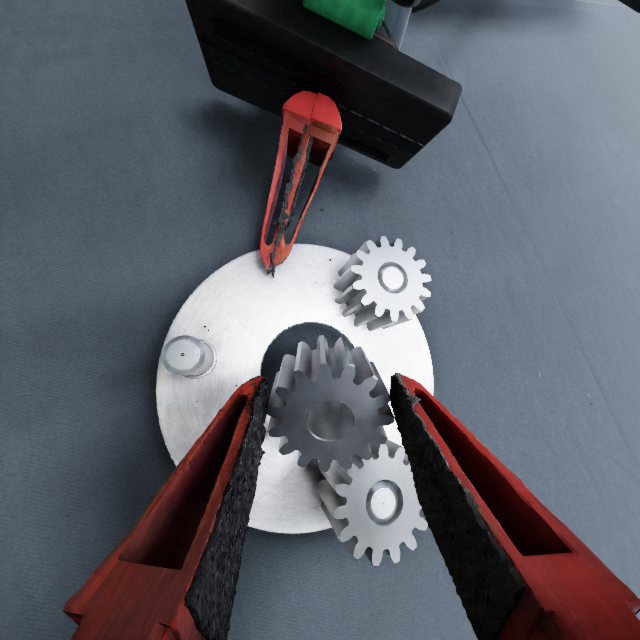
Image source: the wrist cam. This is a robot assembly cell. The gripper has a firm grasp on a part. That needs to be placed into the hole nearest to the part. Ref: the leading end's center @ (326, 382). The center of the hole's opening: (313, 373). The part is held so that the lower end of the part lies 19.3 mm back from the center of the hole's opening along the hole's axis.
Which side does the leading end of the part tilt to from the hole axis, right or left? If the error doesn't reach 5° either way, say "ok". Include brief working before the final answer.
Leading end at (326, 382)
20 mm back along its center line: (329, 411)
If it were straight, that would be at (342, 384)
The difference has a component of 11.0 px left
At about 2.74 px/mm, that's 11.0 / 2.74 = 4.0 mm
Its tail end leans asin(4.0 / 20) = 12° that way, so its leading end points right
Answer: right
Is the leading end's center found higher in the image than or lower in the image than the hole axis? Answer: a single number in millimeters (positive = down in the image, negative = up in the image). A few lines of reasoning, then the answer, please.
Leading end at (326, 382), hole at (313, 373)
Gap along the axis ≈ 19.3 mm
Pushed straight in, it lands at (315, 381)
Its miss has a component of 8.3 px down in the image
Scale that way ≈ 2.09 px/mm
Offset = 8.3 / 2.09 = 4.0 mm
Answer: 4.0
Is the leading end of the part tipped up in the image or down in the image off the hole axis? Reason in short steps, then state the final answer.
Leading end at (326, 382)
20 mm back along its center line: (329, 411)
If it were straight, that would be at (342, 384)
The difference has a component of 27.9 px down in the image
At about 2.99 px/mm, that's 27.9 / 2.99 = 9.3 mm
Its tail end leans asin(9.3 / 20) = 28° that way, so its leading end points up in the image
Answer: up
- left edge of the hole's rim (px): (260, 372)
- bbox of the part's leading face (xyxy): [276, 335, 376, 425]
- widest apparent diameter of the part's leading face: 101 px
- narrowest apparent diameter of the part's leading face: 90 px
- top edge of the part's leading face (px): (327, 334)
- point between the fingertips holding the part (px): (328, 392)
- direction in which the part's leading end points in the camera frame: [-0.03, -0.28, 0.96]
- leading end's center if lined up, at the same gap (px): (323, 372)
